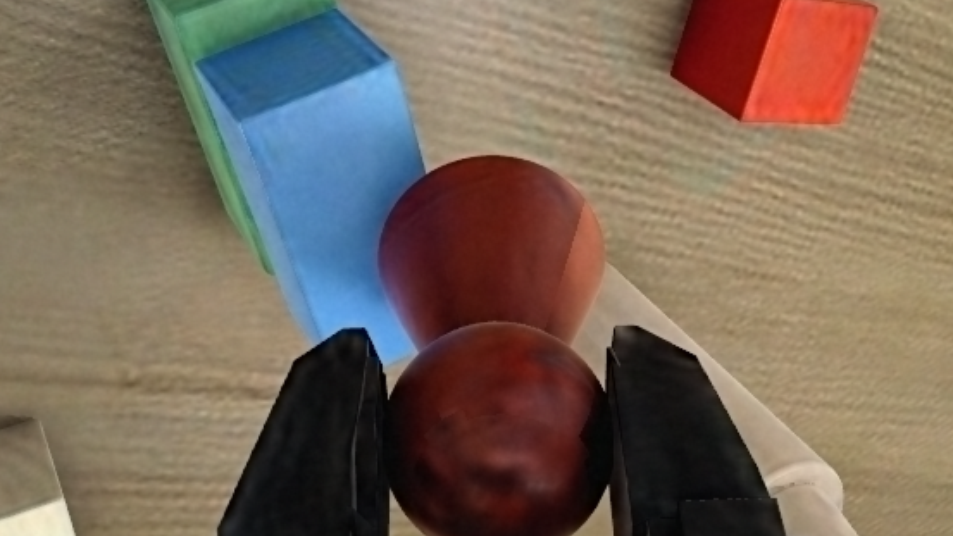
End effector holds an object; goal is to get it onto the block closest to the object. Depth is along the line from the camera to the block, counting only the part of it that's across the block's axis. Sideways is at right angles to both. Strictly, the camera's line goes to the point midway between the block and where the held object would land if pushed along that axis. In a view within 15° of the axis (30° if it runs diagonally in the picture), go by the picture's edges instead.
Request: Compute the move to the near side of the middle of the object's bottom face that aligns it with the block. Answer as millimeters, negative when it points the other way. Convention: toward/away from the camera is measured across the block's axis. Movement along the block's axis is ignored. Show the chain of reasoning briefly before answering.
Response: Leading end at [491, 257], block at [364, 234]
Gap along the axis ≈ 12.5 mm
Pushed straight on, it lands at [461, 225]
Its miss has a component of 57.6 px to the far side
Scale that way ≈ 4.57 px/mm
Offset = 57.6 / 4.57 = 12.6 mm
So: 12.6

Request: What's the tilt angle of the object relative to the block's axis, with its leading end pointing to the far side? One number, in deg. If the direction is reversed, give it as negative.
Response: 18

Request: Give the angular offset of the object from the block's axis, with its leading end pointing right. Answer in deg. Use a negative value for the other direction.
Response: 18

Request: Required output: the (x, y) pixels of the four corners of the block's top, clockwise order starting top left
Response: [238, 122], [397, 57], [471, 328], [335, 392]

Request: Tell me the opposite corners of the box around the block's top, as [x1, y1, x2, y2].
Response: [238, 57, 471, 392]

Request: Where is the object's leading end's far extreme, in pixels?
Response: [549, 340]

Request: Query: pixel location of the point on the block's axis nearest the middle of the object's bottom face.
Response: [391, 267]
